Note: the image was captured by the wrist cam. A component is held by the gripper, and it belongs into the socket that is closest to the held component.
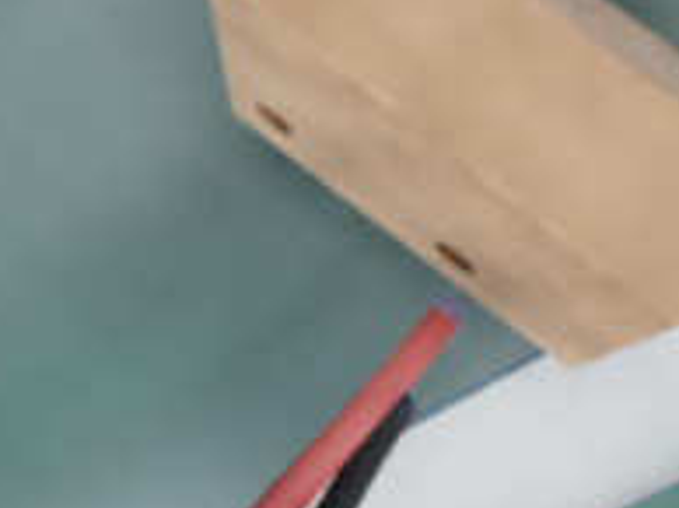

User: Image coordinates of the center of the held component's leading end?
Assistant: (457, 300)
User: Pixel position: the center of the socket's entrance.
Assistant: (455, 258)
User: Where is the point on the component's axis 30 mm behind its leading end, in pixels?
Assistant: (330, 469)
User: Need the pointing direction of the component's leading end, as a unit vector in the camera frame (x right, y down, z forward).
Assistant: [0.59, -0.78, 0.21]
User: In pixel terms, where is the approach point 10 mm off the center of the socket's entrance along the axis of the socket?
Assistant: (413, 313)
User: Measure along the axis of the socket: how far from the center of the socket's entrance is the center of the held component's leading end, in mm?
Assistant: 4.0 mm
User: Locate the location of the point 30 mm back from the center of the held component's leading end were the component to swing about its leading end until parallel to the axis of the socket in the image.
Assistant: (329, 468)
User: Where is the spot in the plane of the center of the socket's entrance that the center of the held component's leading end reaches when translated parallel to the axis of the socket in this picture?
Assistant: (473, 278)
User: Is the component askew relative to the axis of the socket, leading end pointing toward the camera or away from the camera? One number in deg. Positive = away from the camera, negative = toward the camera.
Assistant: -1
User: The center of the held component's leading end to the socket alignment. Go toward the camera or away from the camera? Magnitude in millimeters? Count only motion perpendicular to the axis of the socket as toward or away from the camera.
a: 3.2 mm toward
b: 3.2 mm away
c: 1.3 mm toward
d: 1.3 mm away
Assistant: a
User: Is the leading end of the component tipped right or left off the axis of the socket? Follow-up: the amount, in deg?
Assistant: Left, 1°
